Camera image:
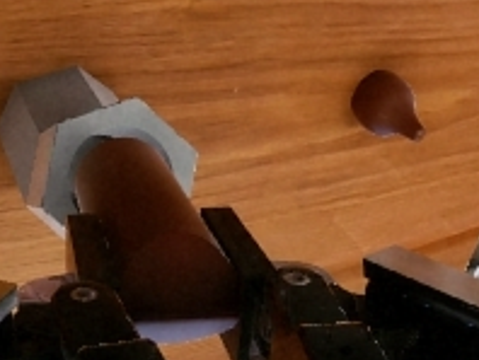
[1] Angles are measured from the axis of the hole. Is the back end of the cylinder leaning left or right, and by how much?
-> Left, 3°
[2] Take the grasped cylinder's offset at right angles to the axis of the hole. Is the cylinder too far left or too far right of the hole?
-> left
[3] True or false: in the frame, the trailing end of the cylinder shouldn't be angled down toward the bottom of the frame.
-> True
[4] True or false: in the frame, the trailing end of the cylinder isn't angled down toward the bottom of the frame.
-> False
